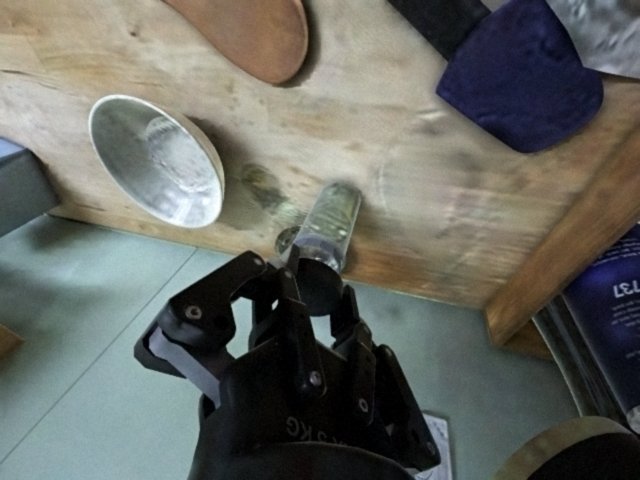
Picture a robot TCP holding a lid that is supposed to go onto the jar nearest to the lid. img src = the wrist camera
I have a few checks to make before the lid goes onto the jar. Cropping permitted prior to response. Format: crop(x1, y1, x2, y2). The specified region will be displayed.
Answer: crop(250, 210, 370, 330)
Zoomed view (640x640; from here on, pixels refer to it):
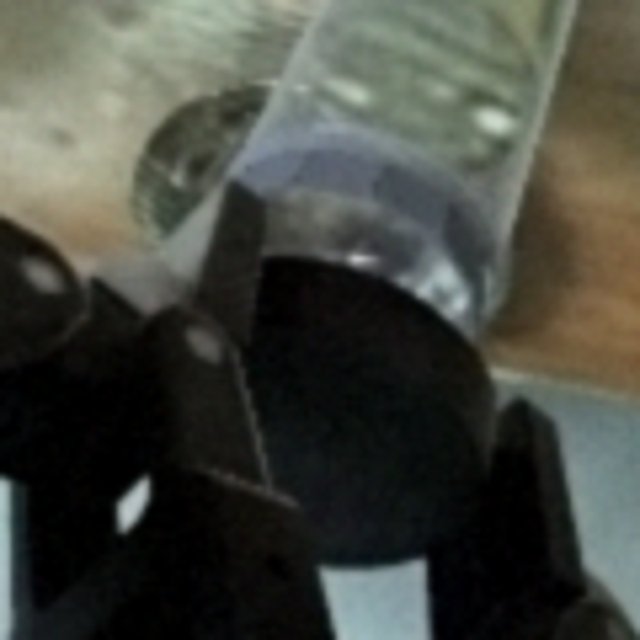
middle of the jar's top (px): (337, 290)
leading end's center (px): (320, 387)
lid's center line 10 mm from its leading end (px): (302, 442)
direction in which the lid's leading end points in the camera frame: [0.21, -0.62, 0.75]
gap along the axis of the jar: 20.6 mm
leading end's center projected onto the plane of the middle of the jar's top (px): (359, 282)
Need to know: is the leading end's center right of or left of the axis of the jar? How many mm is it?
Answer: 2.6 mm right
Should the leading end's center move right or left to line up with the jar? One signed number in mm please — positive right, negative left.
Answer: -2.6
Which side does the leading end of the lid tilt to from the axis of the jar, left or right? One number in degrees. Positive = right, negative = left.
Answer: -2
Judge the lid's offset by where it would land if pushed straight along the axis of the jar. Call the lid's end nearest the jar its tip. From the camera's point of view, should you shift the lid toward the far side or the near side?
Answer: The far side
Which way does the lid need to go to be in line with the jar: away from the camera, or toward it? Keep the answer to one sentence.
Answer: It needs to go away from the camera.
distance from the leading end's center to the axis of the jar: 4.5 mm
